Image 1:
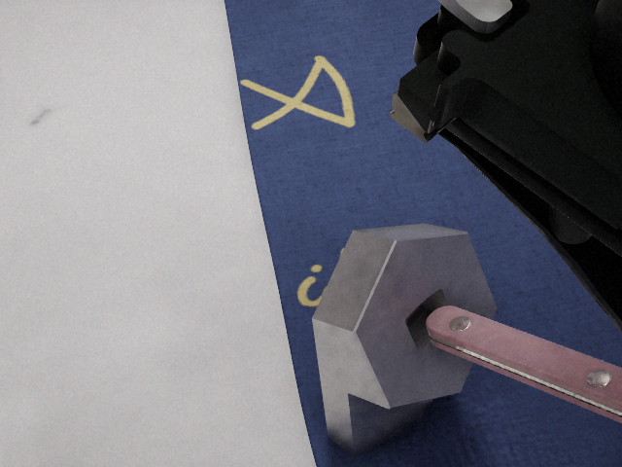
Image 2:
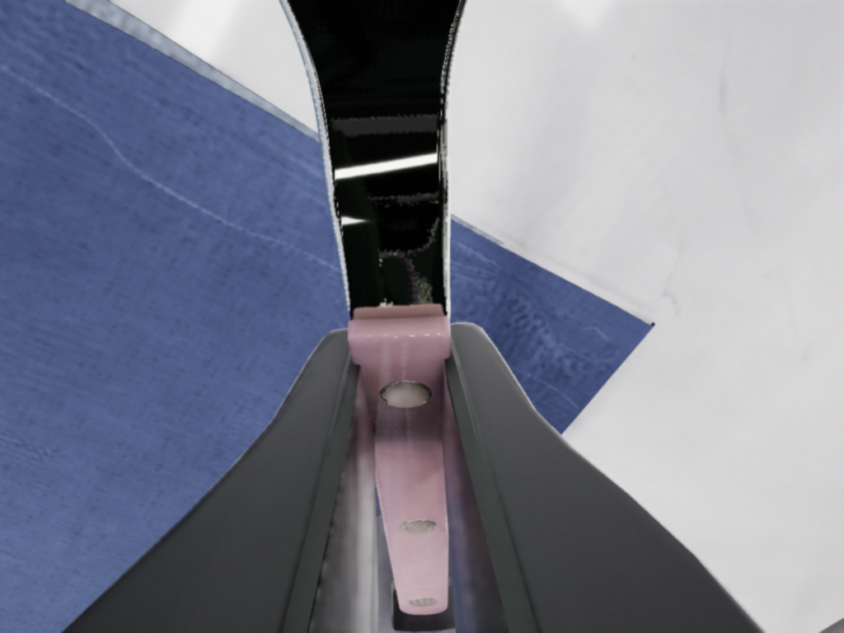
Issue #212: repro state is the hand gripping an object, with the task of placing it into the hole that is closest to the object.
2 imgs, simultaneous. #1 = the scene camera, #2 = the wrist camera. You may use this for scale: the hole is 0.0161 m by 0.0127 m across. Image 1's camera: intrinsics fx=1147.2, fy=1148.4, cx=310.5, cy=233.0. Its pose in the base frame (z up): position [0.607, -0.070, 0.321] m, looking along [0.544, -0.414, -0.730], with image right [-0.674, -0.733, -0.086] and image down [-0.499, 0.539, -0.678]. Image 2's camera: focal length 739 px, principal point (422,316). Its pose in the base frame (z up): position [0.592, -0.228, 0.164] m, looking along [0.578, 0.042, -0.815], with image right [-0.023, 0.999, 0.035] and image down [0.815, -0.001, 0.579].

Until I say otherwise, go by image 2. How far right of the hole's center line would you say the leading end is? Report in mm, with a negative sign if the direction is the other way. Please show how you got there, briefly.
Leading end at (423,599), hole at (424,603)
Gap along the axis ≈ 1.0 mm
Pushed straight in, it lands at (423,600)
Its miss has a component of 0.8 px left
Scale that way ≈ 4.12 px/mm
Offset = 0.8 / 4.12 = 0.2 mm
Answer: -0.2
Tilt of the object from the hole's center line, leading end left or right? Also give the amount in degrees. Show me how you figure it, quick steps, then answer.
Leading end at (423,599)
50 mm back along its center line: (416,523)
If it were straight, that would be at (422,556)
The difference has a component of 6.0 px left
At about 5.4 px/mm, that's 6.0 / 5.4 = 1.1 mm
Its back end leans asin(1.1 / 50) = 1° that way, so its leading end points right
Answer: 1 degree right
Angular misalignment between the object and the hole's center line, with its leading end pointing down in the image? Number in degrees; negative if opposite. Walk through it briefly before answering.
Leading end at (423,599)
50 mm back along its center line: (416,523)
If it were straight, that would be at (422,556)
The difference has a component of 33.5 px up in the image
At about 5.5 px/mm, that's 33.5 / 5.5 = 6.1 mm
Its back end leans asin(6.1 / 50) = 7° that way, so its leading end points down in the image
Answer: 7
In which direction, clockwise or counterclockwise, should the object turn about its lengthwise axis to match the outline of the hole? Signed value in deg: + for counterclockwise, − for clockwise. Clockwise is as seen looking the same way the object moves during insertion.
1
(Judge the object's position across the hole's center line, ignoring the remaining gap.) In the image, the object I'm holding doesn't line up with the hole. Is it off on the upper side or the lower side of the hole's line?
upper
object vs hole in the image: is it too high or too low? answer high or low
high
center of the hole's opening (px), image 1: (429,319)
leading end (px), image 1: (433,322)
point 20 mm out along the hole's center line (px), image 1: (479,334)
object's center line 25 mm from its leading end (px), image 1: (500,348)
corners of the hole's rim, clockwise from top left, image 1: (403,318), (440,286), (454,320), (418,353)
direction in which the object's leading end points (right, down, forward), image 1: [-0.66, -0.23, 0.72]
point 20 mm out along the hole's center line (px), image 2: (424,589)
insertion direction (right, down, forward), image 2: [0.01, 0.49, 0.87]
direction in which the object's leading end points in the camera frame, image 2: [0.03, 0.59, 0.80]
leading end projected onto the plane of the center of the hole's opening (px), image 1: (431,321)
